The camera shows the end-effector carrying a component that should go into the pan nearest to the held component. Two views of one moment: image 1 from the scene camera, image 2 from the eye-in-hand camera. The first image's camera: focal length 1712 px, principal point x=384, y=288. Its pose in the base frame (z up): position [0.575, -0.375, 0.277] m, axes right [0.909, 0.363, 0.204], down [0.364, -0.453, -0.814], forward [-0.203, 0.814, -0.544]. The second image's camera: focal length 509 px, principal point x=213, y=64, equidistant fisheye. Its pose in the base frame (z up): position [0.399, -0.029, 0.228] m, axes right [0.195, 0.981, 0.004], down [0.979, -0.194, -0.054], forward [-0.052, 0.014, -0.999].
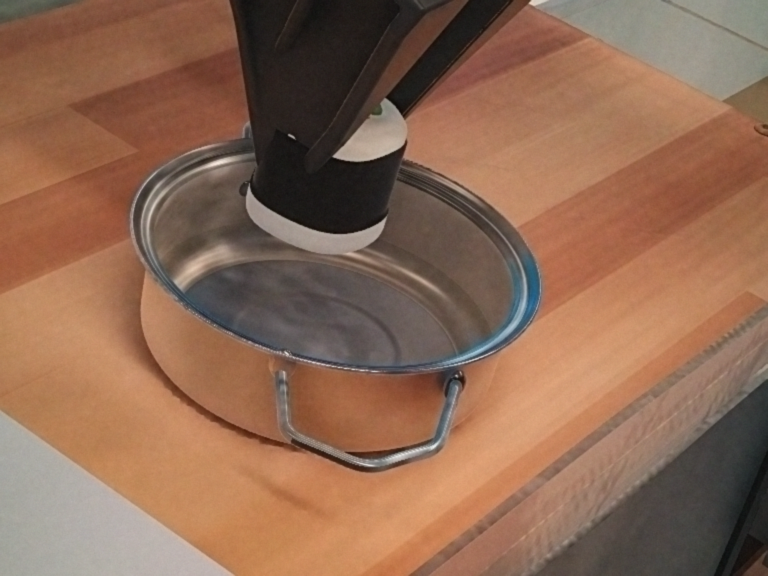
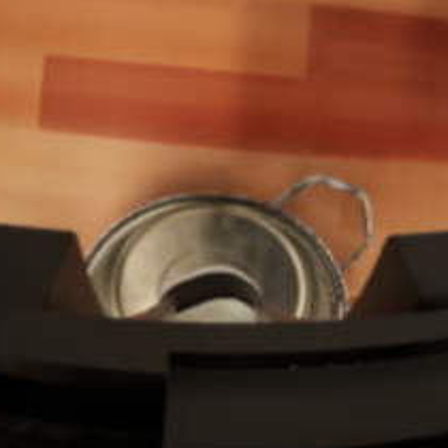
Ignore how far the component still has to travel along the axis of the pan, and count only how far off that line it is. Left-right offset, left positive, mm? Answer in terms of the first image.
7 mm
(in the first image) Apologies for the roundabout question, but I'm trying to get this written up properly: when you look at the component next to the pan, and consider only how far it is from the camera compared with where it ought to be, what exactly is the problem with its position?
It's too far from the camera
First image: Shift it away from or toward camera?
Toward
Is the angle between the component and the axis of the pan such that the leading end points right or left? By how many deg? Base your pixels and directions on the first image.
left, 3 degrees
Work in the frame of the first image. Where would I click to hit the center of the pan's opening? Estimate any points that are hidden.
x=339, y=243
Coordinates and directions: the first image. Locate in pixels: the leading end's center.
x=313, y=215
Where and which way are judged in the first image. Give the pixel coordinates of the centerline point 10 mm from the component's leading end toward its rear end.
x=323, y=180
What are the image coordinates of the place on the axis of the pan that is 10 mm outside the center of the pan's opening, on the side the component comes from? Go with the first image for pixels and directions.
x=347, y=207
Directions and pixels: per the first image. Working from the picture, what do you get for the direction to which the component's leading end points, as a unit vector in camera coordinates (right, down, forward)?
[-0.25, 0.80, 0.54]
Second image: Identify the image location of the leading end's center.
x=211, y=309
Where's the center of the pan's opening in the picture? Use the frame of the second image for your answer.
x=209, y=327
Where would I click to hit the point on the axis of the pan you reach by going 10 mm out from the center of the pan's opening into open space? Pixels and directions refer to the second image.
x=209, y=341
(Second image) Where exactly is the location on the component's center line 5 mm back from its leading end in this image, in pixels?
x=211, y=315
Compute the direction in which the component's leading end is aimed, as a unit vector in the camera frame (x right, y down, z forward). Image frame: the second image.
[-0.02, 0.01, 1.00]
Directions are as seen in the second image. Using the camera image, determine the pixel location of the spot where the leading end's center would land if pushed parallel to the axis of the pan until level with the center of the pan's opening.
x=211, y=305
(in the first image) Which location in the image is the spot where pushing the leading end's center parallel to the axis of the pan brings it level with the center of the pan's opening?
x=311, y=226
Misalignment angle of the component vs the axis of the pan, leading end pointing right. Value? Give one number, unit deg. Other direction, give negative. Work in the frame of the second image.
-1
